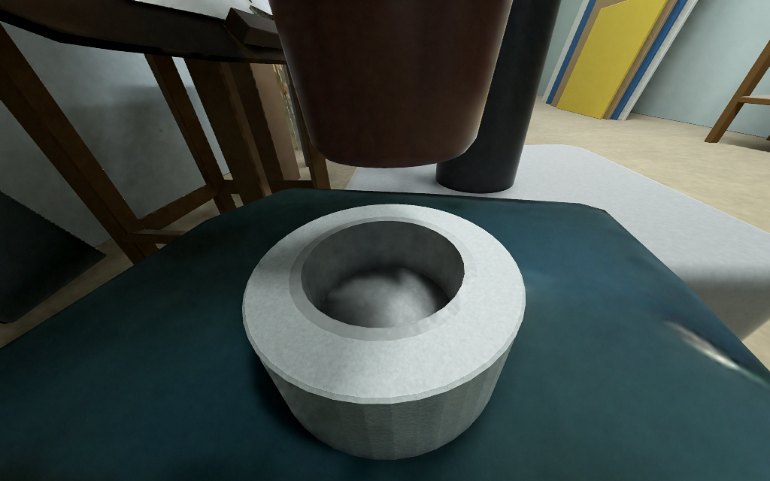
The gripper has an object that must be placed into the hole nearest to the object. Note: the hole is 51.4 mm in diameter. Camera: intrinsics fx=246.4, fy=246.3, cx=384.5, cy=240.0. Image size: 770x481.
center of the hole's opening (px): [382, 260]
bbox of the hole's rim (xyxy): [301, 220, 463, 327]
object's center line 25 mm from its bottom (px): [390, 36]
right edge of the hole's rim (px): [461, 256]
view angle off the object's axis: 77.0°
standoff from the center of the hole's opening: 33 mm
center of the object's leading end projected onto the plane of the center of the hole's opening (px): [395, 237]
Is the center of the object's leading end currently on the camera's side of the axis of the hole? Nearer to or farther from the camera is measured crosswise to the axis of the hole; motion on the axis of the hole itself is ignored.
no
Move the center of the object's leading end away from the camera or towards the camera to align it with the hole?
towards
